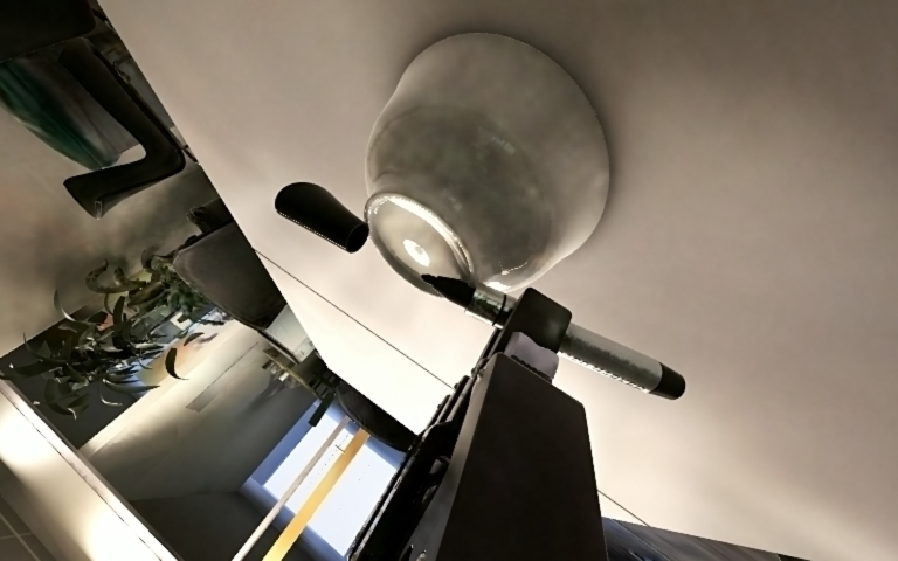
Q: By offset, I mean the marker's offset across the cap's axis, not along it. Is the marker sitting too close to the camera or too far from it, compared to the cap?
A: Too far
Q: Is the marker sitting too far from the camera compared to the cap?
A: Yes
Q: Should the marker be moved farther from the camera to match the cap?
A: No
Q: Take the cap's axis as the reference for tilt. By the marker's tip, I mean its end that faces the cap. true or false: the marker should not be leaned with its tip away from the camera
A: false
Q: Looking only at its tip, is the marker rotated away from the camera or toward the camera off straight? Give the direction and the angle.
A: Toward the camera, 11°
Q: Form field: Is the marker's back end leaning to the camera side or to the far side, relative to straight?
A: The back end leans 11° to the far side.
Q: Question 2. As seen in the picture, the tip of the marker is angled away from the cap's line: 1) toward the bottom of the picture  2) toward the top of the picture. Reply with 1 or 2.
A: 1
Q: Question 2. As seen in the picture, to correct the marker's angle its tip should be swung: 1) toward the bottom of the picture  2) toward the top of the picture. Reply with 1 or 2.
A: 2
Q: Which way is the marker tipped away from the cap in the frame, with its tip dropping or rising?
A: dropping
